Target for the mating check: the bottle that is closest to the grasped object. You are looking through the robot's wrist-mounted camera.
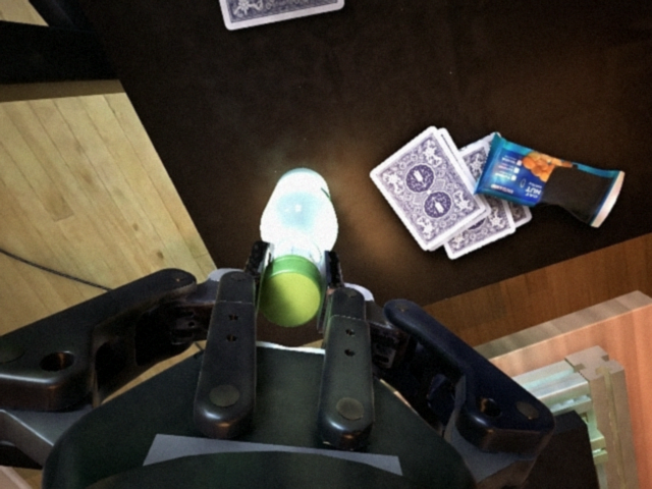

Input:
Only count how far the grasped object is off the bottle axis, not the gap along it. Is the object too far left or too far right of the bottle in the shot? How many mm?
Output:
Left, 1.6 mm
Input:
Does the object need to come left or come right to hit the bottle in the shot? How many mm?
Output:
Right, 1.6 mm
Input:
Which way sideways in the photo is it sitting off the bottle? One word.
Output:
left
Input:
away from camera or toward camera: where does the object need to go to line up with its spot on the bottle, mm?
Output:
toward camera, 1.7 mm
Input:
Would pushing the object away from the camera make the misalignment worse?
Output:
Yes
